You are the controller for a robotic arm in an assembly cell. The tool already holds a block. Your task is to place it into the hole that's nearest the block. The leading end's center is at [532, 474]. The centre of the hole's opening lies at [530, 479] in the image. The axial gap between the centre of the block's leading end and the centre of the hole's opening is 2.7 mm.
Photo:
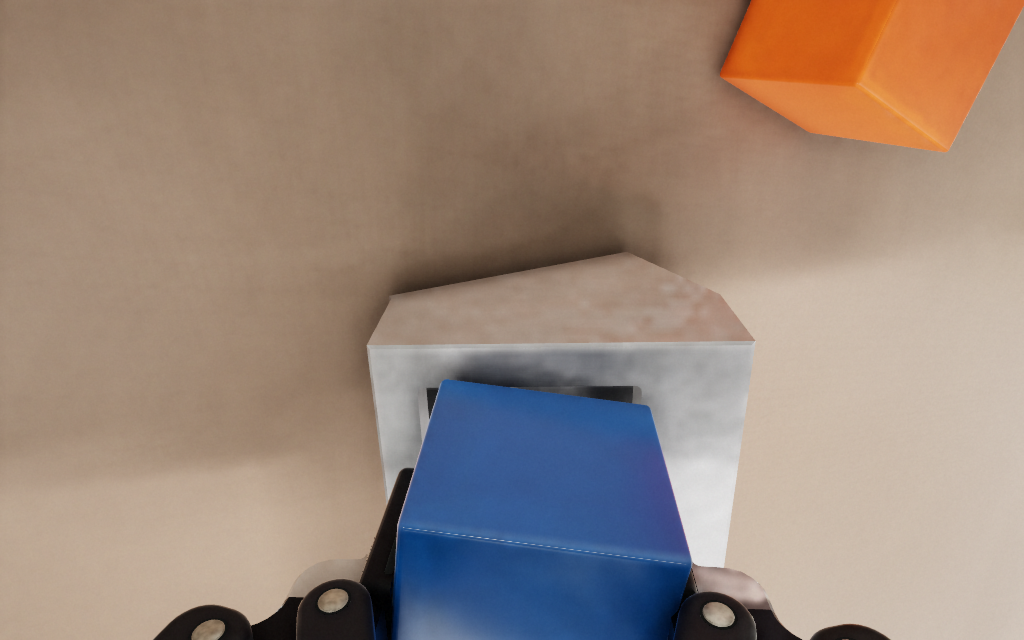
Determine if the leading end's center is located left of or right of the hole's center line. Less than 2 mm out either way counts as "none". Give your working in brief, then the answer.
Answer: Leading end at [532, 474], hole at [530, 479]
Gap along the axis ≈ 2.7 mm
Pushed straight in, it lands at [532, 468]
Its miss has a component of 2.3 px right
Scale that way ≈ 3.97 px/mm
Offset = 2.3 / 3.97 = 0.6 mm
Answer: none

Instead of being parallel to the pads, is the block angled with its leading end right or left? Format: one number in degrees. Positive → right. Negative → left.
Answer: 0

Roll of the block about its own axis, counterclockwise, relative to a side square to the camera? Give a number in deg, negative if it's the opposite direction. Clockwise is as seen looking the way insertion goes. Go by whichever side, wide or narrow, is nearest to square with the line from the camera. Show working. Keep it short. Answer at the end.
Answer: Across its leading end, its midline runs from [434, 462] to [630, 487]
Square to the camera, that would run from [434, 470] to [632, 479]
So it's rolled about 6° clockwise
Answer: -6

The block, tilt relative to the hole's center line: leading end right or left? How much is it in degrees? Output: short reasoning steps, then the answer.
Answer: Leading end at [532, 474]
30 mm back along its center line: [529, 566]
If it were straight, that would be at [533, 565]
The difference has a component of 4.1 px left
At about 4.89 px/mm, that's 4.1 / 4.89 = 0.8 mm
Its tail end leans asin(0.8 / 30) = 2° that way, so its leading end points right
Answer: 2° right

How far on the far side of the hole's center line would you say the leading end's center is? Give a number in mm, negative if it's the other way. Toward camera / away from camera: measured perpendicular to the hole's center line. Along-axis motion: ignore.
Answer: -3.3

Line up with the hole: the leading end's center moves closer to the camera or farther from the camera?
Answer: Farther

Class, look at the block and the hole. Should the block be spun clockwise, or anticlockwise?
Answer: anticlockwise

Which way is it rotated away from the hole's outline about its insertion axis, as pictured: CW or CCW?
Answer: CW
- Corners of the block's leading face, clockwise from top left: [441, 375], [651, 403], [612, 561], [427, 538]
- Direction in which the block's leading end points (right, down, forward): [0.05, -0.41, 0.91]
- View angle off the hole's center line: 37°
